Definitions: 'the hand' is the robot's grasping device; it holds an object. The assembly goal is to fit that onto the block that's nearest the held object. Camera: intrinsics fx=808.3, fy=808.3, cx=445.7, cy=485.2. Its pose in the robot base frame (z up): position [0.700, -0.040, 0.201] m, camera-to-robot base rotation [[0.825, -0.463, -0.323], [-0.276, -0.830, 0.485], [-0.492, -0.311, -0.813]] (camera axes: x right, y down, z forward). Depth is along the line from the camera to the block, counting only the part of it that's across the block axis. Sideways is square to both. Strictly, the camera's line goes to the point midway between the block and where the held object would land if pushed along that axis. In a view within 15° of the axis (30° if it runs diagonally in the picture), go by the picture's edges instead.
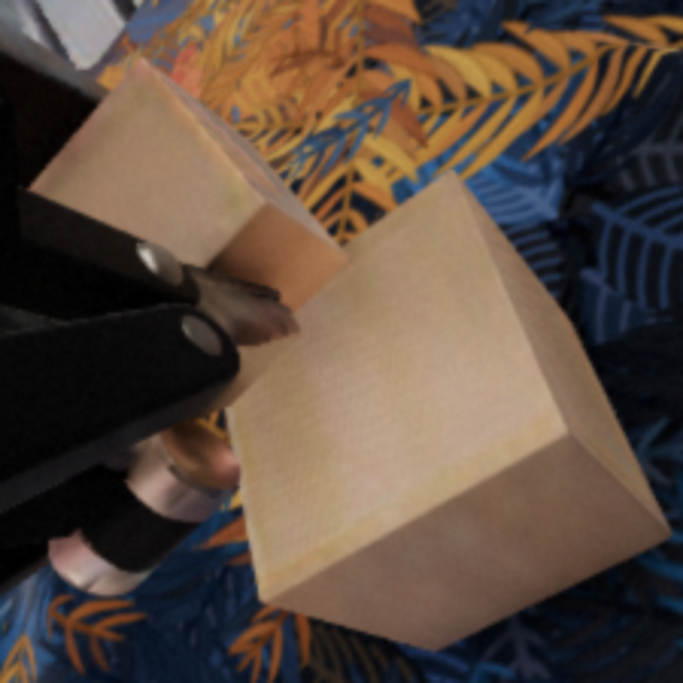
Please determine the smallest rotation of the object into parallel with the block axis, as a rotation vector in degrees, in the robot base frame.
[-24, -5, 0]
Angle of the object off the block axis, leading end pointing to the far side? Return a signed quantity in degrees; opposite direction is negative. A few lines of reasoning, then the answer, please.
If it were straight, the object would be seen about 56° from end-on
It's seen about 33° from end-on
Its tail end leans 56 - 33 = 23° to the near side, so its leading end points to the far side
Final answer: 23
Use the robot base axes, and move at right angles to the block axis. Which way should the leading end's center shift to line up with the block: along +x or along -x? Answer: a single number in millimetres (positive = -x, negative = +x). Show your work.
Move toward the bottom of the picture ≈ 3.9 mm, along [-0.88, -0.47, 0.00]
Move to the far side ≈ -25.1 mm, along [-0.47, 0.88, 0.00]
x: 3.9 × -0.88 + -25.1 × -0.47 = 8.4 mm
Final answer: -8.4
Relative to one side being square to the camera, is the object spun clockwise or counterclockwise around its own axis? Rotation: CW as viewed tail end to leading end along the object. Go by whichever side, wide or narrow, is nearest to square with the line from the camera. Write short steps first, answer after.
Across its leading end, its midline runs from [183, 319] to [298, 197]
Square to the camera, that would run from [205, 337] to [275, 180]
So it's rolled about 22° clockwise
Final answer: Clockwise
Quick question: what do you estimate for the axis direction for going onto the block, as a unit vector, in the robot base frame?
[0.00, 0.00, -1.00]
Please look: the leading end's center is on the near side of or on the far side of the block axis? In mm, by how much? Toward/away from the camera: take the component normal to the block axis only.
25.1 mm to the far side
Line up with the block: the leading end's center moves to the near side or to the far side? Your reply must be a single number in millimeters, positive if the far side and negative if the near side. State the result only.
-25.1
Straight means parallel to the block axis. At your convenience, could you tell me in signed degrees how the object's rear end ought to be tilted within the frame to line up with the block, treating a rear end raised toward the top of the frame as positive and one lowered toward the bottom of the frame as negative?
+7°
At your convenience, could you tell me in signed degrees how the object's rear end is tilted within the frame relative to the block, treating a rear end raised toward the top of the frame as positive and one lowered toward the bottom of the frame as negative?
-7°
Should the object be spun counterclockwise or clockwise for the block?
Clockwise
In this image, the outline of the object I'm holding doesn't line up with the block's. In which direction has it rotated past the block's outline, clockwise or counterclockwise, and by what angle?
Counterclockwise, 14°.
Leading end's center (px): [239, 259]
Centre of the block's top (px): [358, 377]
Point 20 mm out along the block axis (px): [283, 322]
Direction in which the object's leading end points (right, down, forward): [0.27, -0.01, 0.96]
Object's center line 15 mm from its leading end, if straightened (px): [174, 209]
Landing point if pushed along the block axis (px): [296, 303]
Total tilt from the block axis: 24°
